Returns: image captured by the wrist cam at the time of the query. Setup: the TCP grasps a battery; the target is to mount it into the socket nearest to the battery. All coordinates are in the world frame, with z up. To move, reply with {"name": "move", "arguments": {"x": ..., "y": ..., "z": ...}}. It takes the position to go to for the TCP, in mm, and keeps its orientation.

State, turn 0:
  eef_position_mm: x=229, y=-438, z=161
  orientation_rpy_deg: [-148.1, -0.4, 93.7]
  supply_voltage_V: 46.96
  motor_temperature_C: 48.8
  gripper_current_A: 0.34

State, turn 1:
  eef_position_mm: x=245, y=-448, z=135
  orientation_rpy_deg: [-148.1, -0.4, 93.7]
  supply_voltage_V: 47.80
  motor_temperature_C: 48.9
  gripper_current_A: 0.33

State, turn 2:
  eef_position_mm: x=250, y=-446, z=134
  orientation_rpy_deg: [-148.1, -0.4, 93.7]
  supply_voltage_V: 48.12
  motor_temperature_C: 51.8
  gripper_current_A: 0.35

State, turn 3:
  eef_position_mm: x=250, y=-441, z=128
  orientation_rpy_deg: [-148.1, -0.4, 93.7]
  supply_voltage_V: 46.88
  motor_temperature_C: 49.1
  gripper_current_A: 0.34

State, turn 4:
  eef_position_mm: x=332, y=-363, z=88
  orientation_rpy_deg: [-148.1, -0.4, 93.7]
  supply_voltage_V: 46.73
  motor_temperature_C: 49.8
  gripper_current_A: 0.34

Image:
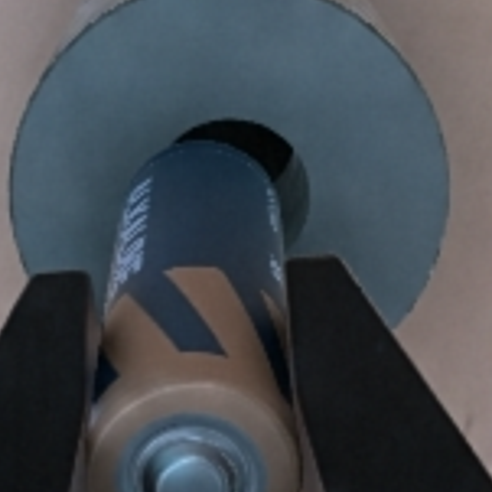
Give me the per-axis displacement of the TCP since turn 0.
x=103, y=75, z=-73
